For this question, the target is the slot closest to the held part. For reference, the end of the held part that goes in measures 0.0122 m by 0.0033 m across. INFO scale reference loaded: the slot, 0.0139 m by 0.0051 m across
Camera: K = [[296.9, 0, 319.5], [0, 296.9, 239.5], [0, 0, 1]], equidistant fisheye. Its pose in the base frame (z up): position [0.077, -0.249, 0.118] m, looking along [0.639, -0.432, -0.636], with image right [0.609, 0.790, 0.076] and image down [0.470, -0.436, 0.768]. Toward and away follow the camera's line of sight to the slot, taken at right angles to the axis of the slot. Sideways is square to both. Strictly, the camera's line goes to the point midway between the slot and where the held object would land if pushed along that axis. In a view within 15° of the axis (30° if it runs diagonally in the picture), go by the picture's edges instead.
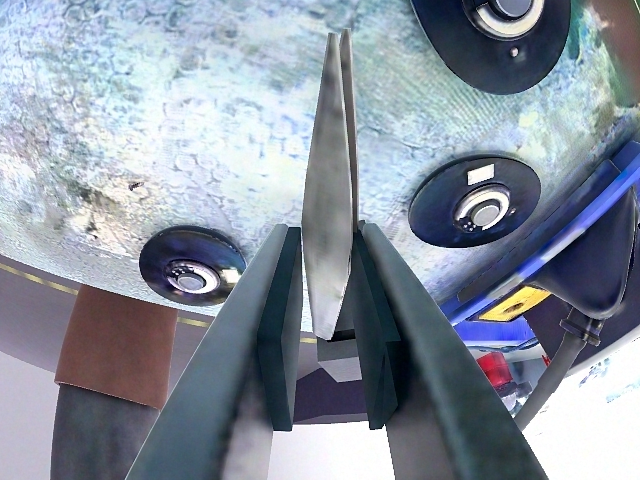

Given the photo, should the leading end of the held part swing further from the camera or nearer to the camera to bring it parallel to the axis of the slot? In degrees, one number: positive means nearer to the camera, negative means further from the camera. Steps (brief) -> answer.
Leading end at (322, 335)
50 mm back along its center line: (325, 281)
If it were straight, that would be at (286, 282)
The difference has a component of 15.8 px nearer to the camera
At about 2.62 px/mm, that's 15.8 / 2.62 = 6.0 mm
Its tail end leans asin(6.0 / 50) = 7° that way, so its leading end points further from the camera
Final answer: 7
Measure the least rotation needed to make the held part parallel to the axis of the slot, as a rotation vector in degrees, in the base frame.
[-1, -1, 14]
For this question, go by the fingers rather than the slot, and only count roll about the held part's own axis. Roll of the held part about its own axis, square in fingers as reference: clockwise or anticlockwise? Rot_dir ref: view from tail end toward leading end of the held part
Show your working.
Across its leading end, its midline runs from (315, 332) to (329, 339)
Square in the fingers, that would run from (314, 335) to (330, 335)
So it's rolled about 26° clockwise
Final answer: Clockwise
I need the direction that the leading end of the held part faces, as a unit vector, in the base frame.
[0.78, -0.62, -0.02]
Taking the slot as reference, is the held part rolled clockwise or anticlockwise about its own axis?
Clockwise
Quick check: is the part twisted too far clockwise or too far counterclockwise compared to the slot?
clockwise
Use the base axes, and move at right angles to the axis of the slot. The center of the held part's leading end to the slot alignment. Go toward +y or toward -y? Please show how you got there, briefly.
Move to the right ≈ 7.4 mm, along [0.37, 0.84, -0.40]
Move further from the camera ≈ -3.8 mm, along [-0.16, -0.36, -0.92]
y: 7.4 × 0.84 + -3.8 × -0.36 = 7.6 mm
Final answer: +y
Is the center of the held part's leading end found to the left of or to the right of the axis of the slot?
Left
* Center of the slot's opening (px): (341, 335)
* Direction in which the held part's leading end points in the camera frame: [-0.02, 0.62, 0.78]
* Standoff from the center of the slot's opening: 2.6 mm
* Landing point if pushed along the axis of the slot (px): (323, 337)
